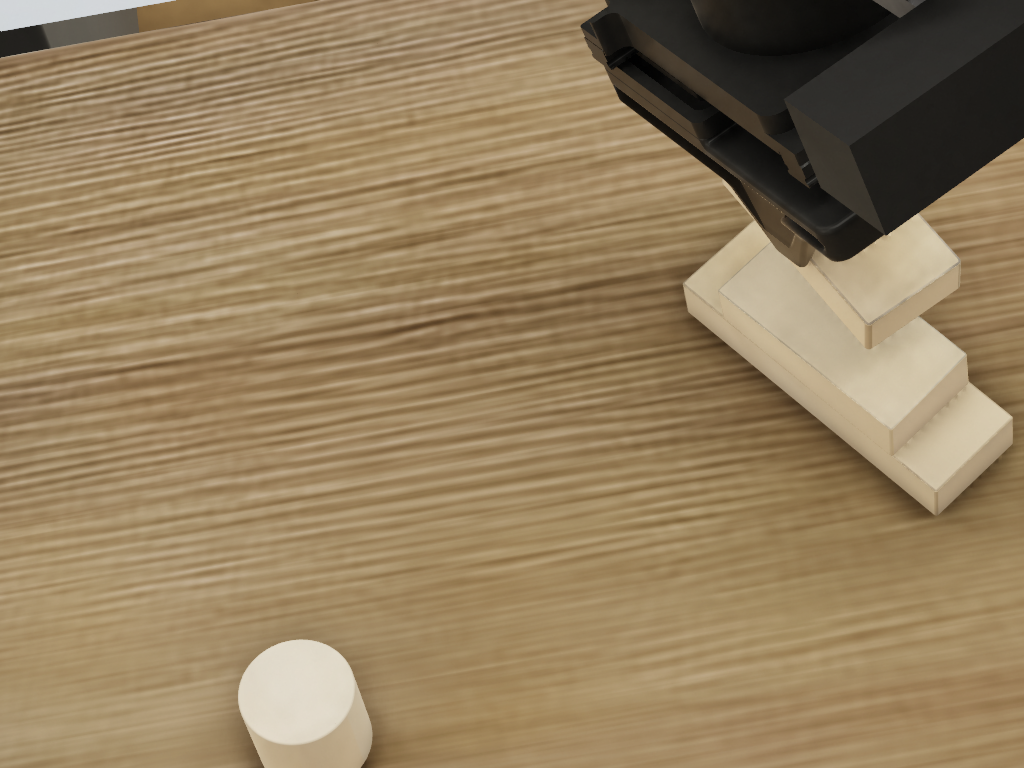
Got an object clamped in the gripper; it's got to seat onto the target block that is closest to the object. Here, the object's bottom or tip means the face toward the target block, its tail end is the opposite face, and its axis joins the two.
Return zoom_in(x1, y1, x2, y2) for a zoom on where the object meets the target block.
zoom_in(524, 50, 1024, 550)
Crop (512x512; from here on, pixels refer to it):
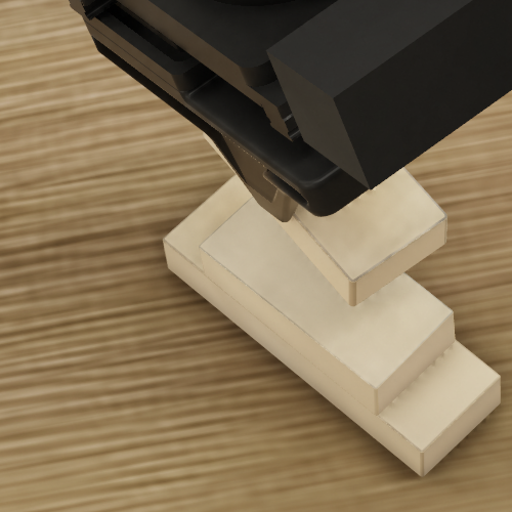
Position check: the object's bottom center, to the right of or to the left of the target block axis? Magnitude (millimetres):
Right, 1 mm
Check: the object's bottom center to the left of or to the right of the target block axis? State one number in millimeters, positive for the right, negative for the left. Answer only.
1
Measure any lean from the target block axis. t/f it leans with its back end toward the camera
true
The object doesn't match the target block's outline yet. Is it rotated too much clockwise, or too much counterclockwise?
It's rotated too much clockwise.
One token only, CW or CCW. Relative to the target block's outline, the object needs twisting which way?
CCW
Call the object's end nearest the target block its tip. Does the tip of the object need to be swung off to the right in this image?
Yes.
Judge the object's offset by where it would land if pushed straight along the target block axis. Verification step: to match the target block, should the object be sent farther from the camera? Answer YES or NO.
NO
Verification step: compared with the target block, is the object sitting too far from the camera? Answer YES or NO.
YES
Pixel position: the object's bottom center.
(323, 188)
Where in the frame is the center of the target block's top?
(325, 278)
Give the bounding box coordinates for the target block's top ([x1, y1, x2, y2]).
[195, 170, 457, 390]
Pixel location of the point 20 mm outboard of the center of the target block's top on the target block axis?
(322, 238)
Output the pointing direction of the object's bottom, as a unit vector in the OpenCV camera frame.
[0.07, 0.42, 0.90]
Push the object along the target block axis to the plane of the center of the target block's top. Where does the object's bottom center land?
(328, 239)
